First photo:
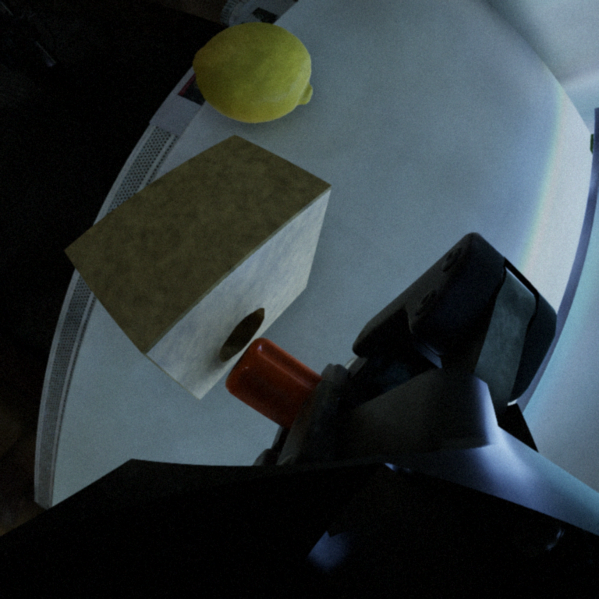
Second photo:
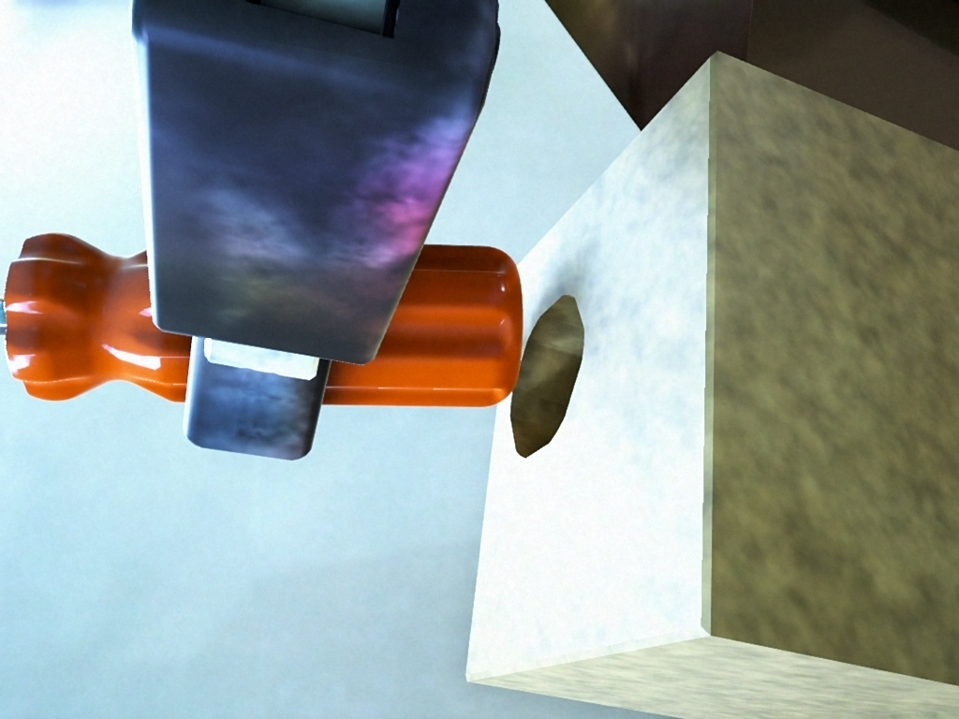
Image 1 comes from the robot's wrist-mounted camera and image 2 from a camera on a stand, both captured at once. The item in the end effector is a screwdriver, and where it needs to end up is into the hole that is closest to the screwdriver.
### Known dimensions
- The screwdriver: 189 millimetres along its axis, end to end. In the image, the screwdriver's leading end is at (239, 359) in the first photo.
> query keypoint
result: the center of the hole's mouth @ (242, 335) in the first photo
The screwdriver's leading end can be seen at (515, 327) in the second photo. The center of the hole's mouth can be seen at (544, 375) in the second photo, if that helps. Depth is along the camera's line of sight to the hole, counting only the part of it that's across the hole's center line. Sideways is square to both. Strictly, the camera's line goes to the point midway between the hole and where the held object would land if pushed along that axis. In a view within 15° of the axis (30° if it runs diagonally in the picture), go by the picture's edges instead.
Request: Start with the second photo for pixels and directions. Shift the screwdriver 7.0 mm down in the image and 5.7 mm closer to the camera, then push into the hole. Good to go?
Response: Not yet. Tilt the screwdriver's rear end 15 deg up in the image and 10 deg closer to the camera, pivoting on its leading end. Then make that move, and push it straight in.
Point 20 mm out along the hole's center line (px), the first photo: (277, 364)
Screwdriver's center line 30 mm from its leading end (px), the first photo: (295, 397)
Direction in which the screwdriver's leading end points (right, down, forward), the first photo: [-0.80, -0.59, -0.10]
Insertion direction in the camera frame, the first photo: [-0.78, -0.59, 0.22]
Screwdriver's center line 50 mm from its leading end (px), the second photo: (238, 321)
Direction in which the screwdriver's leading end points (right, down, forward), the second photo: [0.99, 0.02, 0.11]
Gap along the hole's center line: 6.1 mm
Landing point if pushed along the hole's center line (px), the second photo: (544, 336)
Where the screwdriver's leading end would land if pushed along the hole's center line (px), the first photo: (229, 351)
